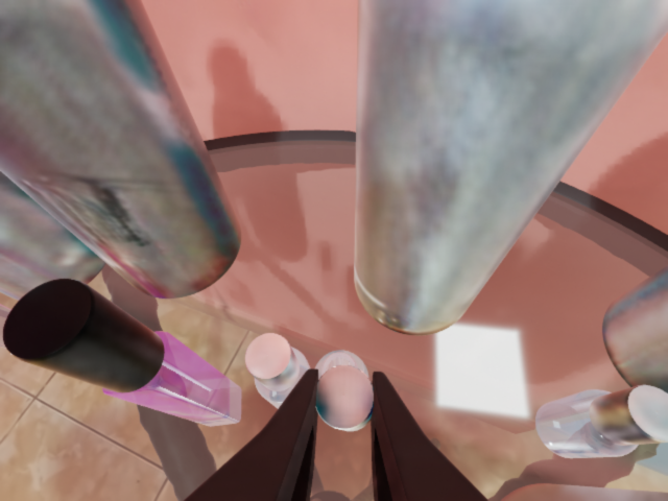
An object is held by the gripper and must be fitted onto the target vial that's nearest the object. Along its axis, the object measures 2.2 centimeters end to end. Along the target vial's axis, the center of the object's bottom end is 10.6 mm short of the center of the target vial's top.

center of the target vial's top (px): (339, 368)
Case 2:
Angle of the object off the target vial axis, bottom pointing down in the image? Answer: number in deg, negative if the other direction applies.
-3
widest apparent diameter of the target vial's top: 34 px
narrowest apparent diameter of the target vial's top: 33 px
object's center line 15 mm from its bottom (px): (346, 398)
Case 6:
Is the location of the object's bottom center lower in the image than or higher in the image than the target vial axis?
lower
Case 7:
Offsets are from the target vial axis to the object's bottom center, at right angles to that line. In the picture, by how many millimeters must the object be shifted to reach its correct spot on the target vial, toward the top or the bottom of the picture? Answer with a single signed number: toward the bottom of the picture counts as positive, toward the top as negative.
-13.5 mm
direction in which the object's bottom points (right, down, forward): [0.11, 0.46, 0.88]
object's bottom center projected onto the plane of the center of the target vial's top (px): (350, 407)
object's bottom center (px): (349, 403)
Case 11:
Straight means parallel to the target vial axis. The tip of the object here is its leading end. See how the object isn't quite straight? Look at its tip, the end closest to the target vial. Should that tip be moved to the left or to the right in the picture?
Left
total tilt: 5°
